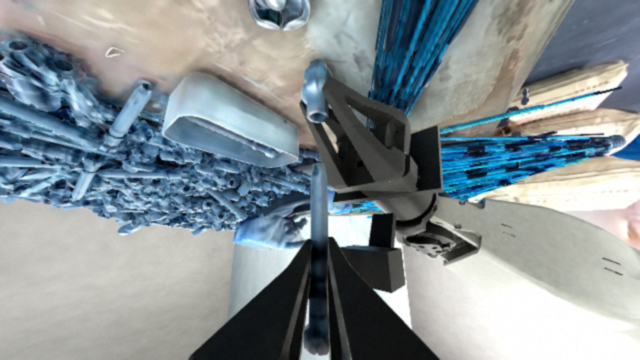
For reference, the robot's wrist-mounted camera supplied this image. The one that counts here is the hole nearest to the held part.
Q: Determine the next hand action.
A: It's lined up and straight, so push it straight in.
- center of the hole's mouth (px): [317, 117]
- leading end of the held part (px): [318, 164]
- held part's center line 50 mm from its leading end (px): [319, 246]
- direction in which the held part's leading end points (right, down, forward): [-0.01, -0.98, 0.22]
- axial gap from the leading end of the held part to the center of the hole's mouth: 34.3 mm
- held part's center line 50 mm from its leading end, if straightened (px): [319, 246]
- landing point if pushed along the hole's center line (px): [318, 116]
